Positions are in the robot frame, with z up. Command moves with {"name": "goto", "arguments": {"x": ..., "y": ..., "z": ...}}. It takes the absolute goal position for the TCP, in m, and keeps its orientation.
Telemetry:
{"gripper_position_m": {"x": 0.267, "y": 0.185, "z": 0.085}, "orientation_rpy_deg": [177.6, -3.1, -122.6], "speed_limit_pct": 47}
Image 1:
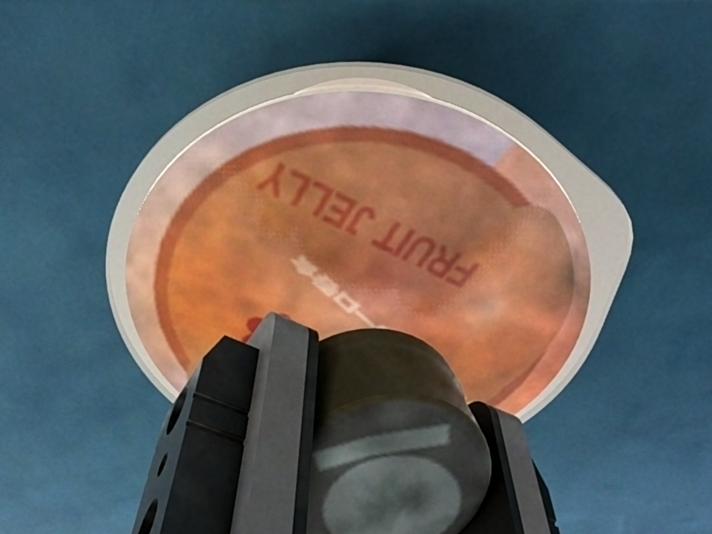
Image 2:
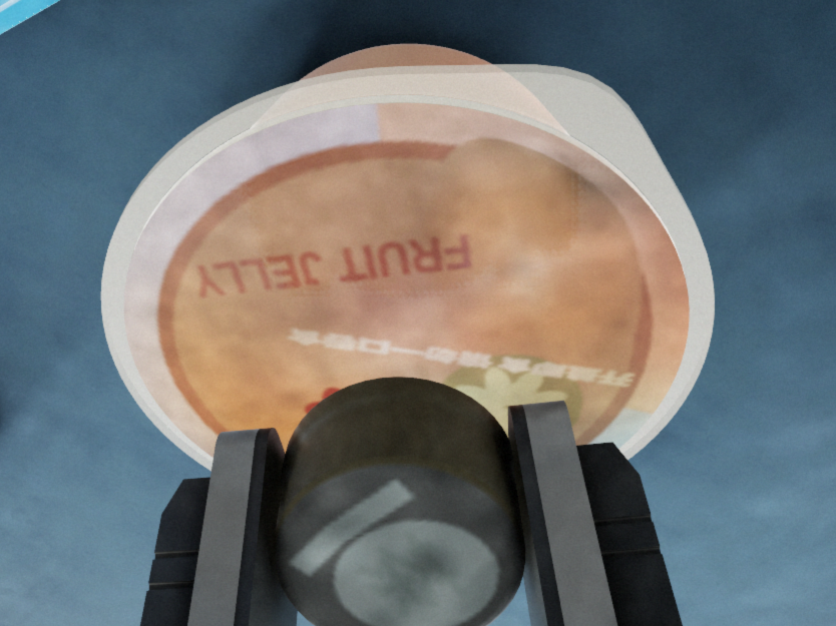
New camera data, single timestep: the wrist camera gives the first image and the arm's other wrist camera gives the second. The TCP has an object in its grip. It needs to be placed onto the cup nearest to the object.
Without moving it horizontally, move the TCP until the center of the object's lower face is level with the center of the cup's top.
{"name": "goto", "arguments": {"x": 0.267, "y": 0.185, "z": 0.060}}
